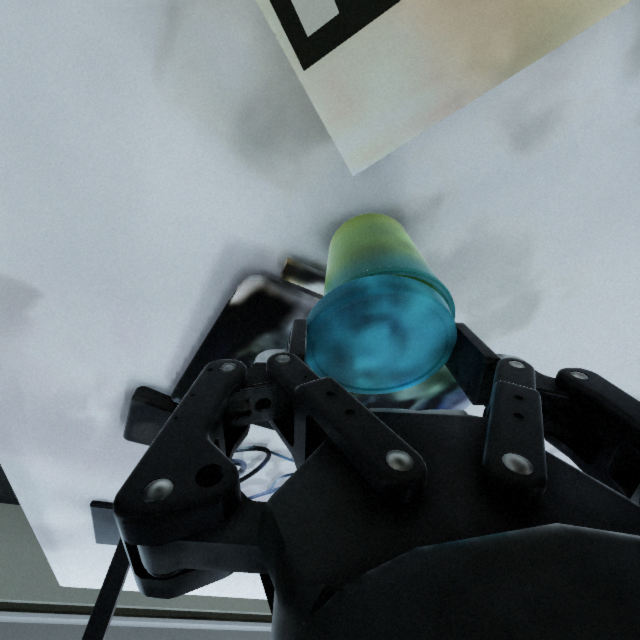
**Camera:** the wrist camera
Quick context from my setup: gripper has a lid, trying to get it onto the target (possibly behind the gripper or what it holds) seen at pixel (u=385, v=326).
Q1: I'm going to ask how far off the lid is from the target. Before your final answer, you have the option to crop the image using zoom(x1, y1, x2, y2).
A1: zoom(210, 100, 530, 420)
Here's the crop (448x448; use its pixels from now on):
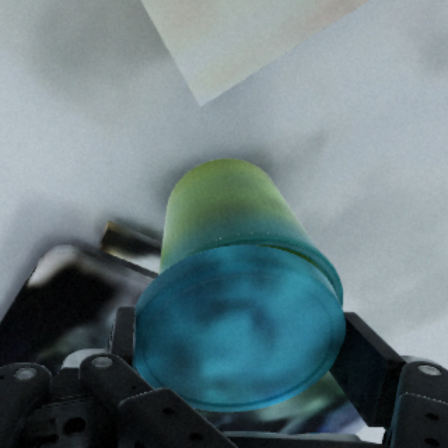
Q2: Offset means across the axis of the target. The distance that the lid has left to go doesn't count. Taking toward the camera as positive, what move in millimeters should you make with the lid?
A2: 3.1 mm
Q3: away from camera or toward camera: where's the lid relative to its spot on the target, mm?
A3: away from camera, 3.1 mm
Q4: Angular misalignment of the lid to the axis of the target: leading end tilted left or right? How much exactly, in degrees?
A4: 0.6° right
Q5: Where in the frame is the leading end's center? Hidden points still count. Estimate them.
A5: (233, 329)
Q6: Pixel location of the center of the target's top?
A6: (246, 317)
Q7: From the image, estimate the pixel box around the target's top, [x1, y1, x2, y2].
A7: [151, 238, 342, 378]
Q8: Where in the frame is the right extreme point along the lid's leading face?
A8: (338, 309)
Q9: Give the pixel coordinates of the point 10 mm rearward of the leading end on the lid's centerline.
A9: (236, 350)
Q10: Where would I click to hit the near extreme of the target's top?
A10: (231, 240)
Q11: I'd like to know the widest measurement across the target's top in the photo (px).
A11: 194
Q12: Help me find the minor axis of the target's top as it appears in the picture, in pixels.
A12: 136
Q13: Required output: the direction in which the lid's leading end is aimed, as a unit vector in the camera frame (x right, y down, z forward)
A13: [0.01, -0.66, 0.75]
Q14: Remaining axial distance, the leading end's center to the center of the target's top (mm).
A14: 1.4 mm
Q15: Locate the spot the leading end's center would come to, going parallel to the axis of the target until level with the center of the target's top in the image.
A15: (232, 326)
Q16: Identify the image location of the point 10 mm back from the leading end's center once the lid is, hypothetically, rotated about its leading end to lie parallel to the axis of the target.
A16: (236, 350)
